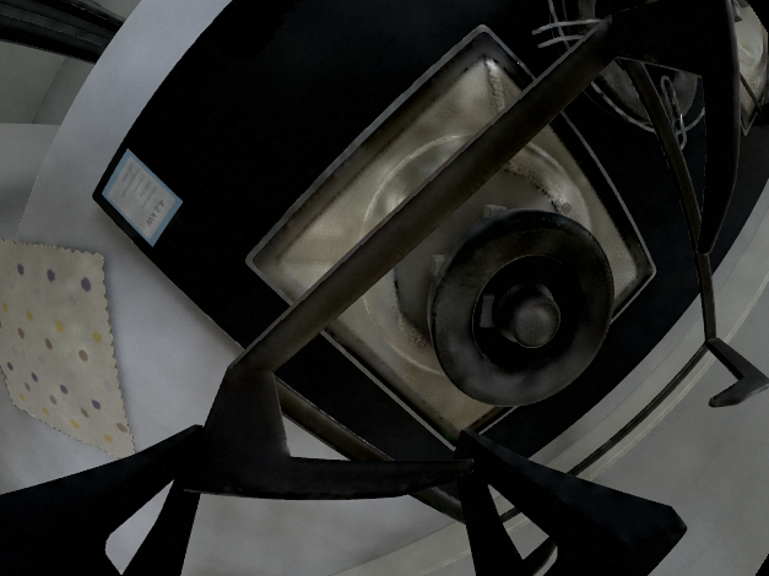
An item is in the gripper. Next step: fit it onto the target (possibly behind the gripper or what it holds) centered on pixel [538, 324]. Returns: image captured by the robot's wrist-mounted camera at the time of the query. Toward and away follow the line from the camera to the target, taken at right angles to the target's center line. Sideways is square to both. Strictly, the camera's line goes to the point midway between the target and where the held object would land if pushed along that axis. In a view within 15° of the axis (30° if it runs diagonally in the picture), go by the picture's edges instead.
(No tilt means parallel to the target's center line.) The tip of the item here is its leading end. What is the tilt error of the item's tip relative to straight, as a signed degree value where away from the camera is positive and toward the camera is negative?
-8°
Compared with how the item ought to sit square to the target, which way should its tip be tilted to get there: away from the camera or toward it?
Away from the camera
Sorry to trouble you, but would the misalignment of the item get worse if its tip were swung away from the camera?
No
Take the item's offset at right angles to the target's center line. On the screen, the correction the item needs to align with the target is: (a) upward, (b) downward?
(a) upward
